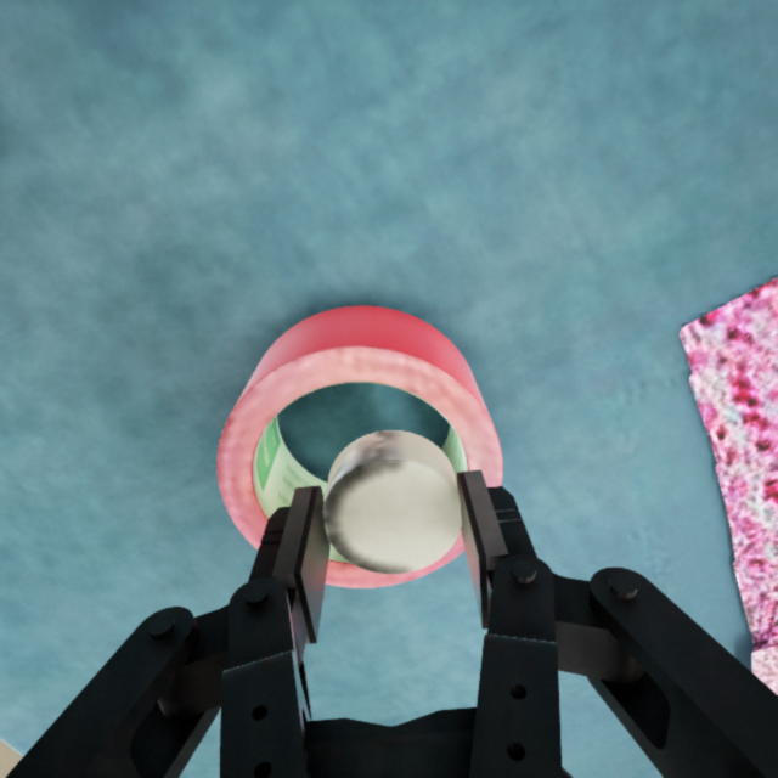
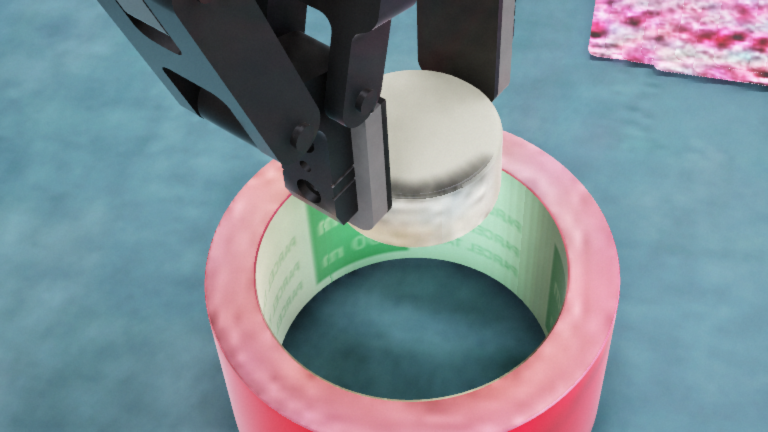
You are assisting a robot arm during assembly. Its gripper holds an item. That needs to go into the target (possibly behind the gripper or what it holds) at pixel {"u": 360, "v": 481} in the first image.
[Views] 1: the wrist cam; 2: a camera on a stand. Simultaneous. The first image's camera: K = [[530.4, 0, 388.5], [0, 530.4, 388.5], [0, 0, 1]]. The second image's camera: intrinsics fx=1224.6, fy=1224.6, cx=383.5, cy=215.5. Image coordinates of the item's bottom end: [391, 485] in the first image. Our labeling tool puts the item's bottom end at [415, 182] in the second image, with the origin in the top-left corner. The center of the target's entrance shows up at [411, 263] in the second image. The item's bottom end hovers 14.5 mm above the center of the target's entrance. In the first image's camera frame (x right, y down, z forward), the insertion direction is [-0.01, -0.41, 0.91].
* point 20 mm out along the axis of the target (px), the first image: [358, 517]
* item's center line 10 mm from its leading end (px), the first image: [392, 504]
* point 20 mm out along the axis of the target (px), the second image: [409, 211]
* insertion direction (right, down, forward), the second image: [0.04, 0.63, 0.78]
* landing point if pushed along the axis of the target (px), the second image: [416, 220]
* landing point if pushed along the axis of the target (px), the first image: [391, 461]

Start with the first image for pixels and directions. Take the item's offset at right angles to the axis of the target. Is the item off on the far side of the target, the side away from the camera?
No

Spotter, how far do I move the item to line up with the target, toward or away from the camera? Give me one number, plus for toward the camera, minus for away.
-8.3 mm

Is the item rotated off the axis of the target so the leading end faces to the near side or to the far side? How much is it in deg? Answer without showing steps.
far side, 1.0°

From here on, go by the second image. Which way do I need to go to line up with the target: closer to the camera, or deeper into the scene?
Closer to the camera.

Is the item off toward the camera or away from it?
away
